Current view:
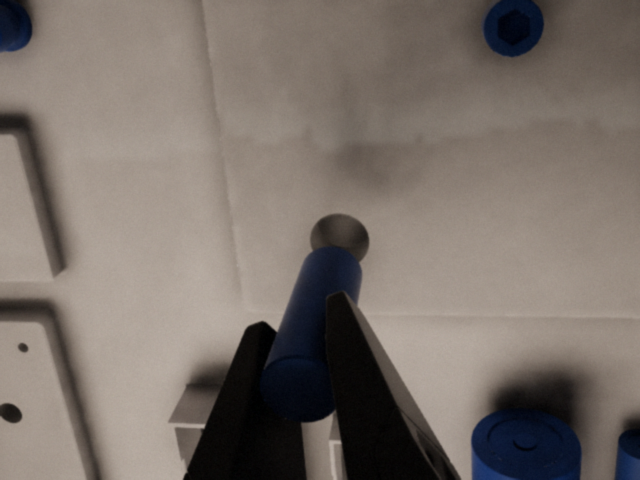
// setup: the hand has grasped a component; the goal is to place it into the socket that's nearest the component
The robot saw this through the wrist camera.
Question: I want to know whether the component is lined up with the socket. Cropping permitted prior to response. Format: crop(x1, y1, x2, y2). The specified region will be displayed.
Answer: crop(210, 140, 500, 430)
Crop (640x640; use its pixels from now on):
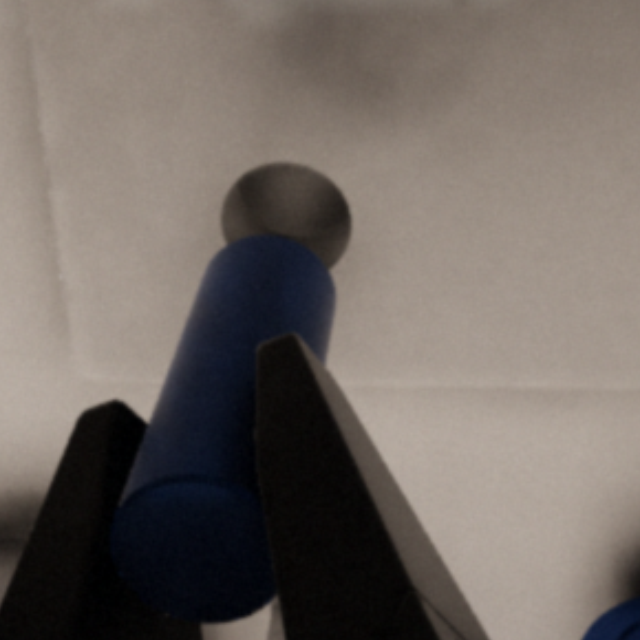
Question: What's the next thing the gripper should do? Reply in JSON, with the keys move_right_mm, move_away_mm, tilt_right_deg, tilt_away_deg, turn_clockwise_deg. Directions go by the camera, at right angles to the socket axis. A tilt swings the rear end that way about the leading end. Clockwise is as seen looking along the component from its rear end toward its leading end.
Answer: {"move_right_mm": -0.3, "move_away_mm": 0.1, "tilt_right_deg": 0, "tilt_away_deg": 0, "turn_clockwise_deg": 0}
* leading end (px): (268, 294)
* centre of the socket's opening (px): (286, 223)
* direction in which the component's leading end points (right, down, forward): [0.14, -0.41, 0.90]
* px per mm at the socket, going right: 7.7
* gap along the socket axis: 19.9 mm
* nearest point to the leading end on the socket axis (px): (265, 294)
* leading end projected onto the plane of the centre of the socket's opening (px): (288, 223)
